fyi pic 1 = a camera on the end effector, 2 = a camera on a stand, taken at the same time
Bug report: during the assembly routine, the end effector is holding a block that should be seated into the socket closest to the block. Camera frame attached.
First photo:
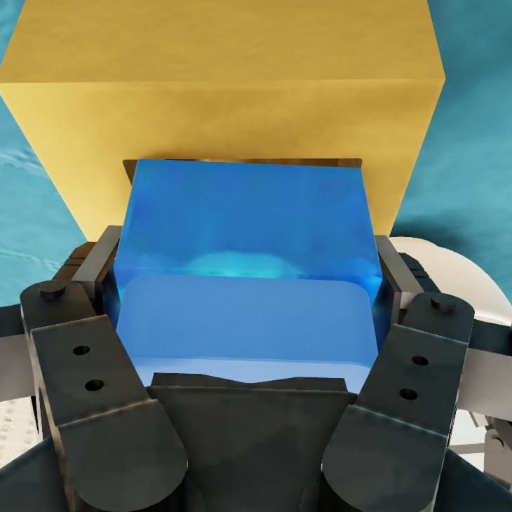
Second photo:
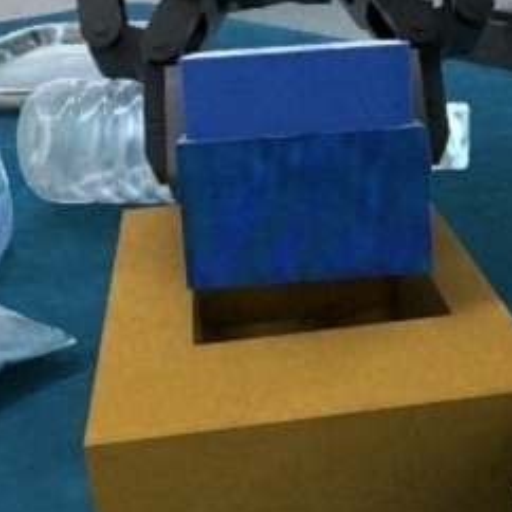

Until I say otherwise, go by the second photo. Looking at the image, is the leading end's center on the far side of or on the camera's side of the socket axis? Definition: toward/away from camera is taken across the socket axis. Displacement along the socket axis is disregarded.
far side

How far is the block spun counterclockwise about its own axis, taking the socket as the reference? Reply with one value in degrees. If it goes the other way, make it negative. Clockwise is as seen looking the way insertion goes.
-5

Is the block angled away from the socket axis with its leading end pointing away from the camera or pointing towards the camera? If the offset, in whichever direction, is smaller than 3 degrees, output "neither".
towards

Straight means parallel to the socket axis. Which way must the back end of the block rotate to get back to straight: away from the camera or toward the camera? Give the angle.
Toward the camera, 11°

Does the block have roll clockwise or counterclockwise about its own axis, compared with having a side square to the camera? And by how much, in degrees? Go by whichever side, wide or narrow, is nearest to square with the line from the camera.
counterclockwise, 1 degree
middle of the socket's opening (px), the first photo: [246, 221]
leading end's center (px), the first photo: [246, 236]
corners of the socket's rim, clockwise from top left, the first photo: [121, 159], [363, 158], [339, 266], [162, 266]
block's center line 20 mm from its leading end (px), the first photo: [244, 289]
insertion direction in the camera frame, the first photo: [0.02, -0.84, 0.55]
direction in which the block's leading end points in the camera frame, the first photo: [0.01, -0.72, 0.70]
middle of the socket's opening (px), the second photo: [307, 270]
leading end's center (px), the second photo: [305, 249]
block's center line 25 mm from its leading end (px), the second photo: [299, 163]
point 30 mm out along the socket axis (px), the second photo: [300, 173]
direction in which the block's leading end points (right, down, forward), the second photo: [0.07, 0.99, 0.14]
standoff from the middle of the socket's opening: 6 mm
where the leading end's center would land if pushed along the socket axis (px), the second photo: [306, 269]
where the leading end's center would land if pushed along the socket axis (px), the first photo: [246, 219]

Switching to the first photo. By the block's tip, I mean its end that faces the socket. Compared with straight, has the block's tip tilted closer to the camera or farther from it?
Farther from the camera.

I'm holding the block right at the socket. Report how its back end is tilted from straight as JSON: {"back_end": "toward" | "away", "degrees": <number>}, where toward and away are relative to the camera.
{"back_end": "toward", "degrees": 11}
